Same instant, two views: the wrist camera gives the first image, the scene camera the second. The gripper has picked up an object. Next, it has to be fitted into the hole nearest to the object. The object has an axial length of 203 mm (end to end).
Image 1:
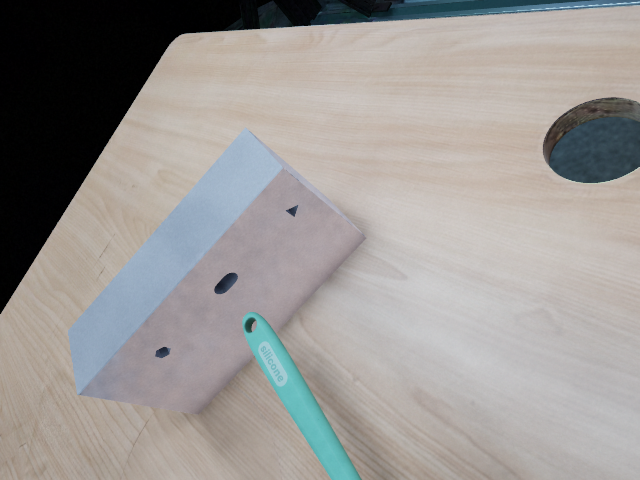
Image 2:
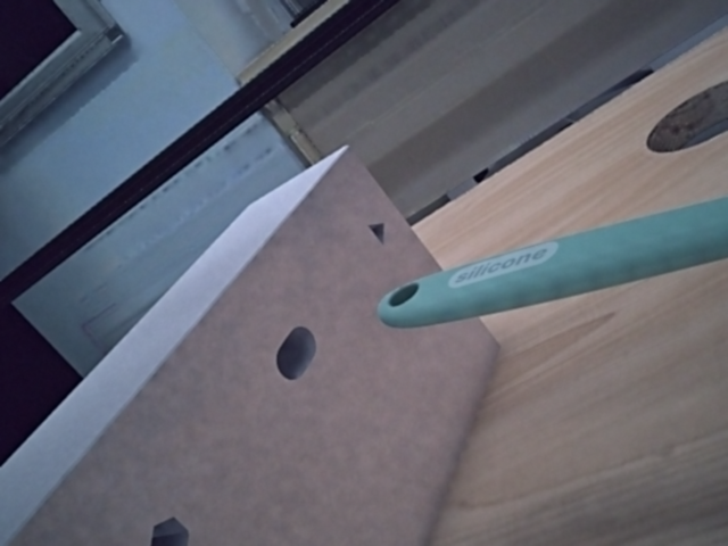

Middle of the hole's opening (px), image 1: (226, 283)
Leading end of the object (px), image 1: (247, 314)
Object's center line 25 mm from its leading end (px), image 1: (269, 352)
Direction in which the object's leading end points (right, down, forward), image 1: [-0.52, -0.61, 0.60]
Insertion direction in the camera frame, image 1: [-0.48, -0.56, 0.68]
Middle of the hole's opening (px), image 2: (296, 352)
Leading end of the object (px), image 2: (382, 311)
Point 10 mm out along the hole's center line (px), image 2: (324, 342)
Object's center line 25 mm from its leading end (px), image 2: (477, 287)
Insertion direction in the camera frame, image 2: [-0.70, 0.31, 0.64]
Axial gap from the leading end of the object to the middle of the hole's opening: 29 mm
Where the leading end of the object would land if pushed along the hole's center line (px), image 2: (299, 343)
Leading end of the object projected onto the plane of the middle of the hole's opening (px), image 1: (228, 279)

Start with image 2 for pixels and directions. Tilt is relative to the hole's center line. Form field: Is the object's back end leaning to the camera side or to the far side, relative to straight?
The back end leans 2° to the far side.

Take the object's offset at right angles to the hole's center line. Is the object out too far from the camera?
Yes

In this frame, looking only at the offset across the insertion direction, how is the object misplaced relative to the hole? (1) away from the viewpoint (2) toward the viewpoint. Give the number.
1

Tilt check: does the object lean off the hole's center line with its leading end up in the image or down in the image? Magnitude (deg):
6 deg up

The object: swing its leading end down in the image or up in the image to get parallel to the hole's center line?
Down
